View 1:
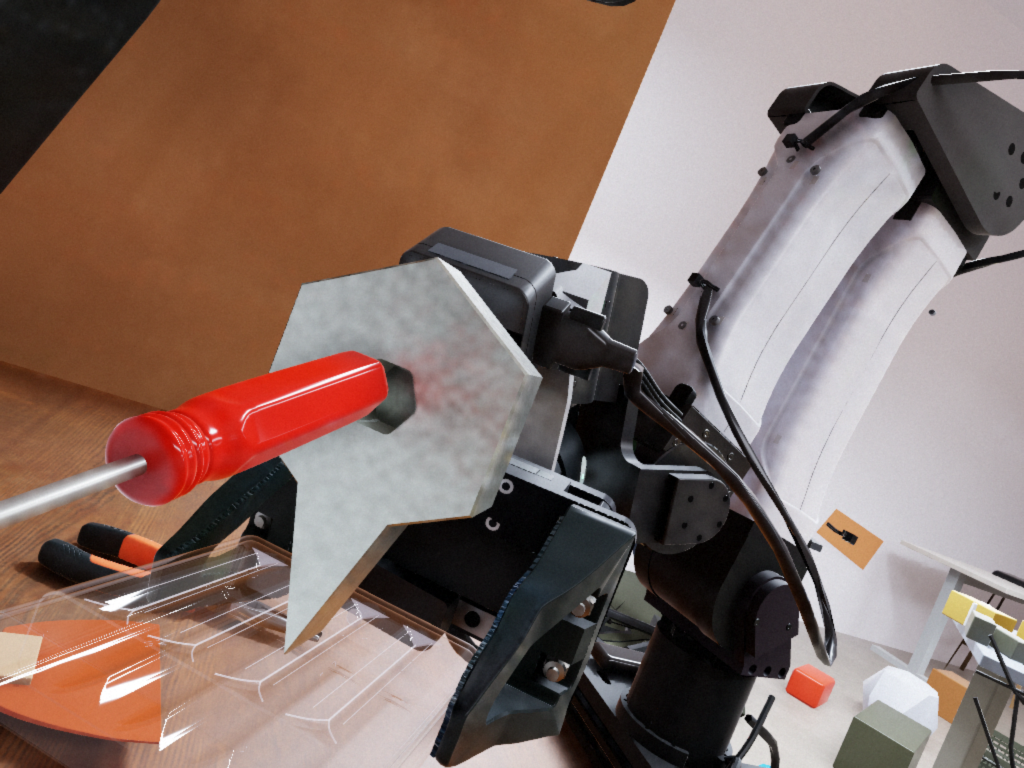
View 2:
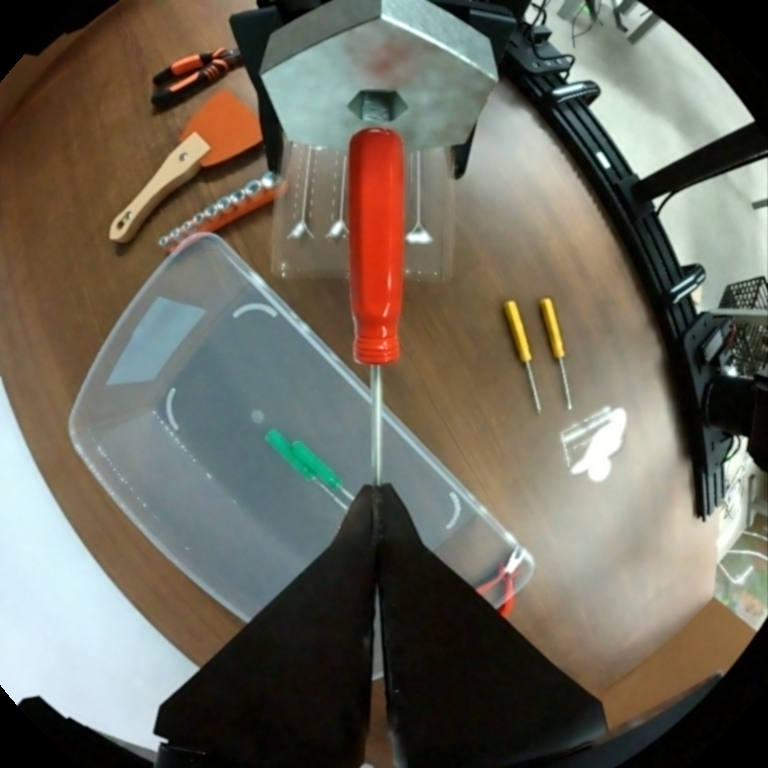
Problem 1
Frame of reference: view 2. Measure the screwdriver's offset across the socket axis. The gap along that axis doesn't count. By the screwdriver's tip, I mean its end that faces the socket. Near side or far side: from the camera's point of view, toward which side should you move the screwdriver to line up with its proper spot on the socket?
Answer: Far side

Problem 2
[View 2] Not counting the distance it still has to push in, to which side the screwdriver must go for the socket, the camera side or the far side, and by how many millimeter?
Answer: To the far side, 3 mm.

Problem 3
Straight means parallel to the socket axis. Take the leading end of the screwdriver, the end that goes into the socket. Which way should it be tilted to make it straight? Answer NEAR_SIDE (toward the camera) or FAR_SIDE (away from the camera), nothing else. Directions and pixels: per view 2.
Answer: FAR_SIDE

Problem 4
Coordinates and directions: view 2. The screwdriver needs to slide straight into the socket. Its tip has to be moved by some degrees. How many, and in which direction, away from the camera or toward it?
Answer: 13 degrees, away from the camera.

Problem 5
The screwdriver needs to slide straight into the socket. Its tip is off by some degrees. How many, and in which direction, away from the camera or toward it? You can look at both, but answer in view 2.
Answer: 13 degrees, toward the camera.
